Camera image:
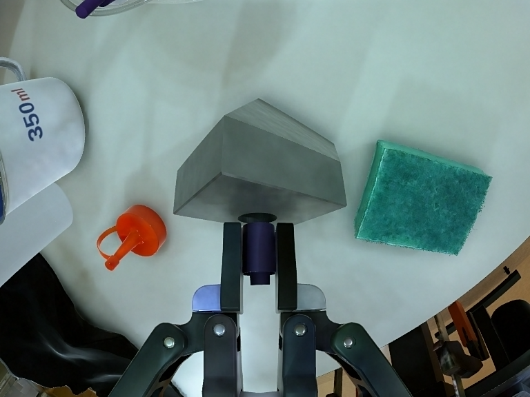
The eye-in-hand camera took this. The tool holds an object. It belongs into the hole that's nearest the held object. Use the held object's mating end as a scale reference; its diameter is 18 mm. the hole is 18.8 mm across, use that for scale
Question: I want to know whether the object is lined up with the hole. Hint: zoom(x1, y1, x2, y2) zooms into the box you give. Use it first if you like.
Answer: zoom(200, 200, 300, 300)
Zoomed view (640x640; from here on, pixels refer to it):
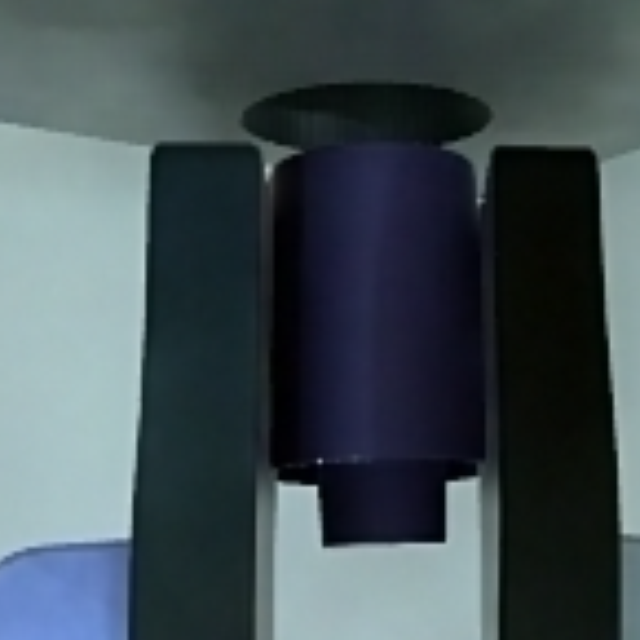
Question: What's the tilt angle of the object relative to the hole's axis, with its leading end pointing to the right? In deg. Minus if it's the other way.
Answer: -0.4
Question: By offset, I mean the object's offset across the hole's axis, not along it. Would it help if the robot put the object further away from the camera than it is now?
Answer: No
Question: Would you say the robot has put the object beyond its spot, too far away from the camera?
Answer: Yes
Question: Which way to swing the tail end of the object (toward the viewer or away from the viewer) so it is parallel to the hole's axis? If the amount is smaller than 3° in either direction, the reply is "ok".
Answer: ok
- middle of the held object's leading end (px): [372, 169]
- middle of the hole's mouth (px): [366, 120]
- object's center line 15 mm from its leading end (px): [378, 366]
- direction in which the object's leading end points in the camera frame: [-0.04, -0.93, 0.37]
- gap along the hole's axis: 3 mm
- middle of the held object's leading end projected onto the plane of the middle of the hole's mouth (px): [371, 128]
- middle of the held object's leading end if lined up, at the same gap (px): [367, 161]
